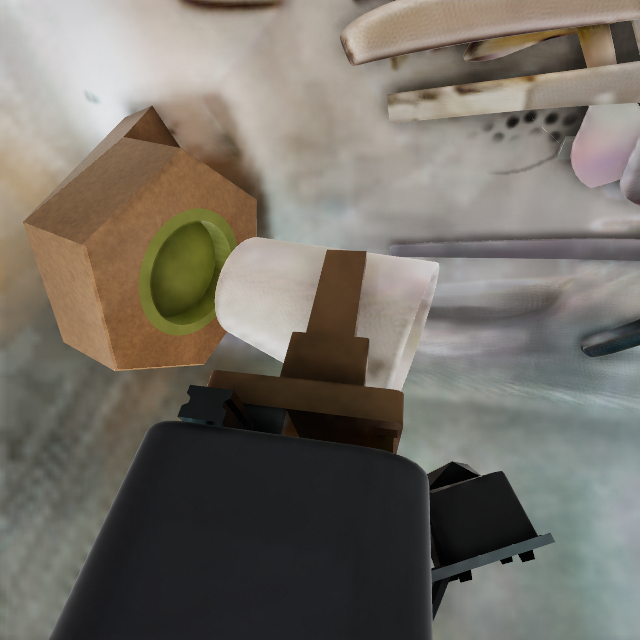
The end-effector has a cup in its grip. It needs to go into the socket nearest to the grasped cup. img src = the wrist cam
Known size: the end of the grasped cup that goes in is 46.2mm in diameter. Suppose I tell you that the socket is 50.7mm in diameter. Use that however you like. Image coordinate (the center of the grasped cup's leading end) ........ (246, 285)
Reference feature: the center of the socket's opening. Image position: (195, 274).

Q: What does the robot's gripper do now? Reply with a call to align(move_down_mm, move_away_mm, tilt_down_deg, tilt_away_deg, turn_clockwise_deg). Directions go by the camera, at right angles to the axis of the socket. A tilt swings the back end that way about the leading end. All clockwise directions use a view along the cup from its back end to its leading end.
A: align(3.1, 0.3, 1, -3, 0)
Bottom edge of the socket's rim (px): (177, 324)
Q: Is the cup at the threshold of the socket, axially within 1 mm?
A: No
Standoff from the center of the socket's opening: 29.5 mm
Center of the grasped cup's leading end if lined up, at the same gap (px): (244, 292)
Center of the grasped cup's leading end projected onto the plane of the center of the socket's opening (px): (197, 268)
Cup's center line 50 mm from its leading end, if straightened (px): (347, 321)
